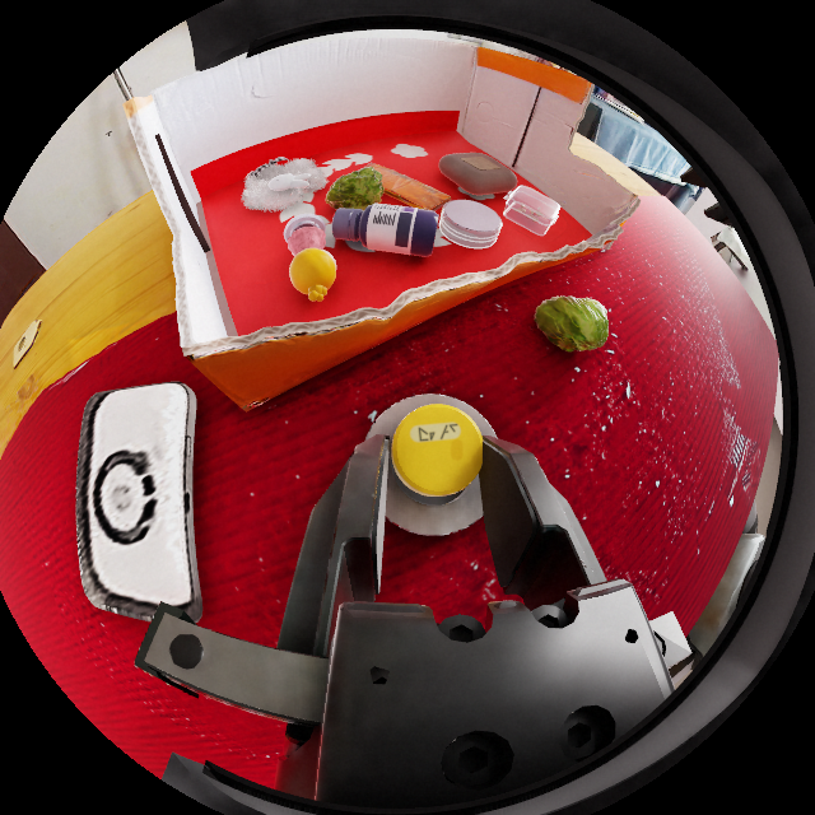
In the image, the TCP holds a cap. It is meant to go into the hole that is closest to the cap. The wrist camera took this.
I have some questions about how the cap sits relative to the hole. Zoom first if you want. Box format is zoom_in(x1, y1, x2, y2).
zoom_in(350, 370, 530, 550)
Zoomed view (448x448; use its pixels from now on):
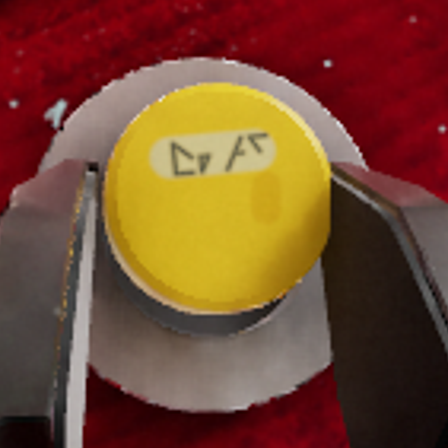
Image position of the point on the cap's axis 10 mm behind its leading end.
[221, 196]
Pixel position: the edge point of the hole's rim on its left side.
[102, 226]
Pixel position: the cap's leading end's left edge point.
[103, 205]
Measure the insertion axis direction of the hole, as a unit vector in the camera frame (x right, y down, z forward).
[-0.09, 0.34, 0.94]
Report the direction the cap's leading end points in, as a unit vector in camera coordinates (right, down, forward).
[-0.03, 0.28, 0.96]
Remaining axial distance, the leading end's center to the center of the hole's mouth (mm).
Unclear from nearly end-on: roughly 0 to 6 mm. A look from the side would help.
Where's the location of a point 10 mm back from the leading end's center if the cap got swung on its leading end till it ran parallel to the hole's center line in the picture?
[224, 191]
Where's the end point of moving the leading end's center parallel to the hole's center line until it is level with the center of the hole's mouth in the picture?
[208, 210]
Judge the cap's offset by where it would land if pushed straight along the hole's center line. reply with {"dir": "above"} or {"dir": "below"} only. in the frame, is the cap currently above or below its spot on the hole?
{"dir": "above"}
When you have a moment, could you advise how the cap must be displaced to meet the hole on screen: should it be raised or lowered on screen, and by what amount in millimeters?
Lowered, 2.6 mm
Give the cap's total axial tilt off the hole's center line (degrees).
5°
